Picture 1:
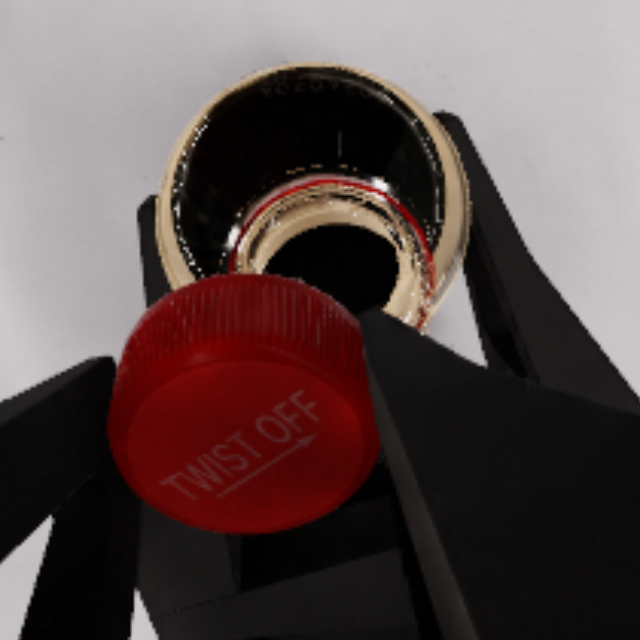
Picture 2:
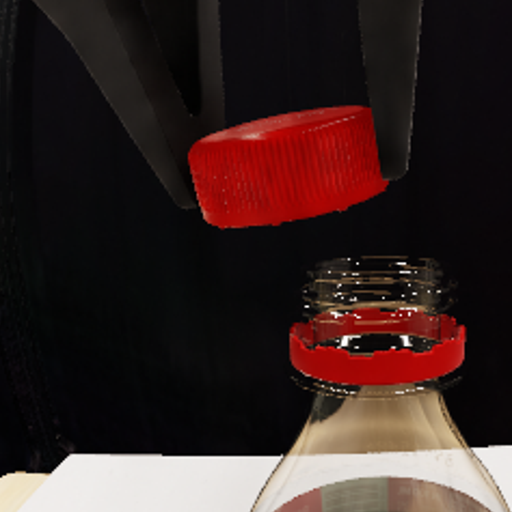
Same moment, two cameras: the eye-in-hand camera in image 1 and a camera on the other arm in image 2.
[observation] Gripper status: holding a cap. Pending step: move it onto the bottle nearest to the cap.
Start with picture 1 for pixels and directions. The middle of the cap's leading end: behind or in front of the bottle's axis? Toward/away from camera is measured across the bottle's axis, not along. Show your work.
Picture 1: leading end at [248, 374], bottle at [337, 305]
Picture 2: leading end at [295, 195], bottle at [375, 262]
Let g be the gap along the axis, d the offset away from picture 1's camera, and s the offset to the right in picture 1
s ≈ -11.9 mm
In picture 1 it looks 5.1 mm out along the axis: 0.3 g + 0.94 d + 0.17 s = 5.1
In picture 2 it looks 11.6 mm out along the axis: 0.99 g - 0.11 d - 0.02 s = 11.6
Solving: g = 11.9 mm, d = 3.8 mm
=> Behind
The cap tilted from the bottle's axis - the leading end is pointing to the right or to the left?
Right
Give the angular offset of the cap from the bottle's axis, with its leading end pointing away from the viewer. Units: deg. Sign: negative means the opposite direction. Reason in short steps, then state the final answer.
If it were straight, the cap would be seen about 22° from end-on
It's seen about 41° from end-on
Its tail end leans 41 - 22 = 19° away from the viewer, so its leading end points toward the viewer
=> -19
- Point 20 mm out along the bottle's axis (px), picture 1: [352, 359]
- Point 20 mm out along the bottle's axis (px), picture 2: [372, 143]
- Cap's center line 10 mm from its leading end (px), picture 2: [284, 135]
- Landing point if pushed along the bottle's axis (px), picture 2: [299, 266]
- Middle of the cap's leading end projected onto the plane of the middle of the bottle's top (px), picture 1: [250, 341]
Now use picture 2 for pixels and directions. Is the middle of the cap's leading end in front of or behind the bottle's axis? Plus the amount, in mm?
0.6 mm in front
